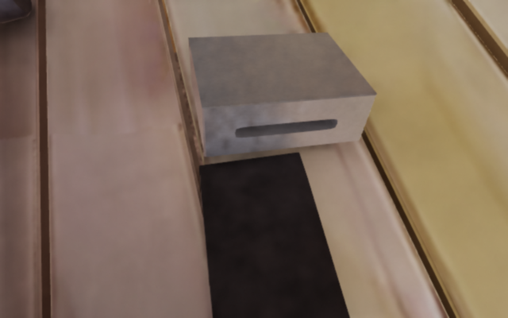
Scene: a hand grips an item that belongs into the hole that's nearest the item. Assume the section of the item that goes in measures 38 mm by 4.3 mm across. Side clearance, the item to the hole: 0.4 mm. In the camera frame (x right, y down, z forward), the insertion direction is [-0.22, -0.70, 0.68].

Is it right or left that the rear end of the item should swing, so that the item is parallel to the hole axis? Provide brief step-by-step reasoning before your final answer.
Leading end at [249, 159]
30 mm back along its center line: [263, 229]
If it were straight, that would be at [269, 225]
The difference has a component of 7.2 px left
At about 3.15 px/mm, that's 7.2 / 3.15 = 2.3 mm
Its rear end leans asin(2.3 / 30) = 4° that way, so its leading end points right
Answer: Right
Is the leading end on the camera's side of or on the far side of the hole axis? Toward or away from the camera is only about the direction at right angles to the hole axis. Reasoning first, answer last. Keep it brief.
Leading end at [249, 159], hole at [287, 128]
Gap along the axis ≈ 1.6 mm
Pushed straight in, it lands at [248, 156]
Its miss has a component of 12.5 px away from the camera
Scale that way ≈ 1.91 px/mm
Offset = 12.5 / 1.91 = 6.5 mm
Answer: Far side
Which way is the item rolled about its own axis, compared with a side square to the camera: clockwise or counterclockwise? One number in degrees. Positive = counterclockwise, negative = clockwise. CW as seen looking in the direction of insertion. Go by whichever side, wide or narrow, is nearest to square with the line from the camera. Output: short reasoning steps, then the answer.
Across its leading end, its midline runs from [199, 166] to [298, 152]
Square to the camera, that would run from [200, 168] to [298, 149]
So it's rolled about 5° clockwise
Answer: -5
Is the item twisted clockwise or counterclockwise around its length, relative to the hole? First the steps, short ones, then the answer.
Across its leading end, its midline runs from [199, 166] to [298, 152]
Matched to the hole, that would run from [199, 162] to [297, 155]
So it's rolled about 6° counterclockwise
Answer: Counterclockwise
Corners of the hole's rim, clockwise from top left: [235, 127], [339, 118], [335, 128], [234, 138]
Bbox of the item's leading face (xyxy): [199, 152, 298, 165]
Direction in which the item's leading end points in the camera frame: [-0.16, -0.74, 0.65]
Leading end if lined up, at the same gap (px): [289, 131]
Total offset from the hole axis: 18.3 mm
